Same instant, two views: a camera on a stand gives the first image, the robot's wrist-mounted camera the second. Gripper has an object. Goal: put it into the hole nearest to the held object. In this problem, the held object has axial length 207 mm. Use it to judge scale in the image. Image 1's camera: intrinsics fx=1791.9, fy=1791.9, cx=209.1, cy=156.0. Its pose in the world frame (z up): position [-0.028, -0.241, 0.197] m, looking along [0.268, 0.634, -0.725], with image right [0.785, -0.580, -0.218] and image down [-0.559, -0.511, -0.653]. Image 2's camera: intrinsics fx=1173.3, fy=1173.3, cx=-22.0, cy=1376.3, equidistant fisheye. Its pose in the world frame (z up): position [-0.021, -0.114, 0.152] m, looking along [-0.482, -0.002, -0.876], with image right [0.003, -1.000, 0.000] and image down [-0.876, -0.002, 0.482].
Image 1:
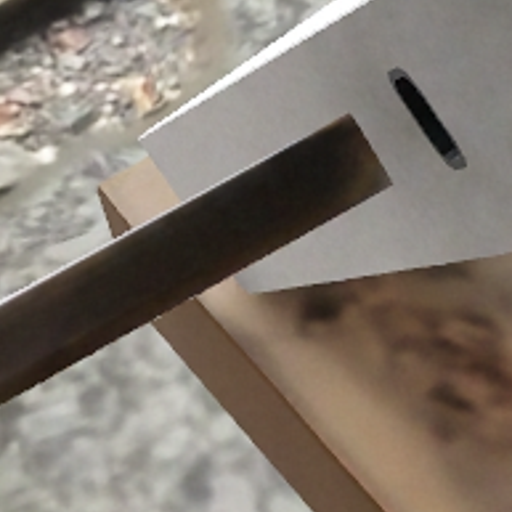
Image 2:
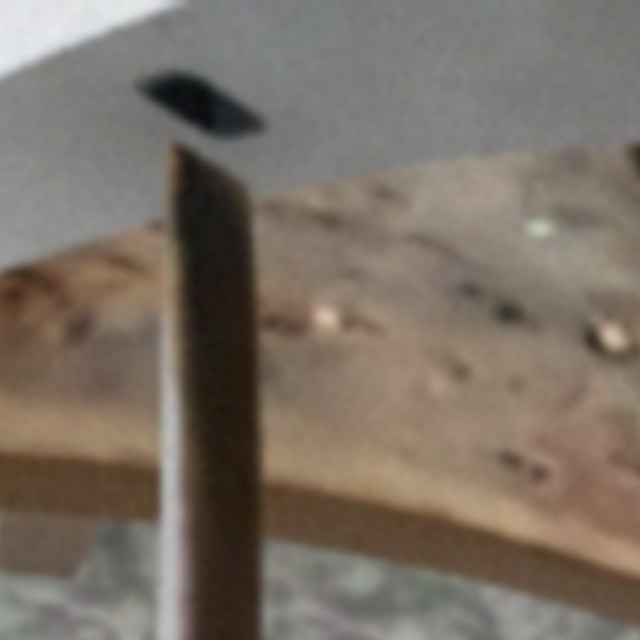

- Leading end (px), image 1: (371, 148)
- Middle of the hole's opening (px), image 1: (426, 119)
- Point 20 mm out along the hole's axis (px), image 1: (281, 226)
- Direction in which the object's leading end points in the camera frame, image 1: [0.83, -0.44, 0.35]
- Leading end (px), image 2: (208, 163)
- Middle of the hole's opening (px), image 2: (202, 106)
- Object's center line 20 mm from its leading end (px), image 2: (212, 346)
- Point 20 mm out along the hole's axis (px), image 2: (208, 291)
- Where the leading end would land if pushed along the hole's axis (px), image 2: (206, 97)
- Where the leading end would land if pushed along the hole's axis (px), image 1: (424, 109)
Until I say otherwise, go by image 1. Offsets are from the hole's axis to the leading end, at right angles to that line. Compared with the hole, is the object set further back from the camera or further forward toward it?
Further forward
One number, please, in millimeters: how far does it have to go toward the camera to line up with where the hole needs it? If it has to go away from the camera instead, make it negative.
-1.2 mm
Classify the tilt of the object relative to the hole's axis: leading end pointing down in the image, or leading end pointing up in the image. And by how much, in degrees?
7 degrees down
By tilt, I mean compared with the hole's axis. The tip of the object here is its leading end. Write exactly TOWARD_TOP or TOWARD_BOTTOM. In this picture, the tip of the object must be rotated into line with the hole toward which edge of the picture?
TOWARD_TOP
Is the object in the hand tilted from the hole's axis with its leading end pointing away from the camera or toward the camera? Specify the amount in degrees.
6 degrees away
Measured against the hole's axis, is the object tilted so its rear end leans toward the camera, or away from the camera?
Toward
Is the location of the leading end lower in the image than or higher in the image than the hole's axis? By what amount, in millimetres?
1.0 mm higher
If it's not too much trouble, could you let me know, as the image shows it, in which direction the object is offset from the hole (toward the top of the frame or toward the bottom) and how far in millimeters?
Toward the top of the frame, 1.0 mm
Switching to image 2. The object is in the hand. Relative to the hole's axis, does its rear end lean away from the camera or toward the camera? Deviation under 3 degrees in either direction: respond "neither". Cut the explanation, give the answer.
Toward
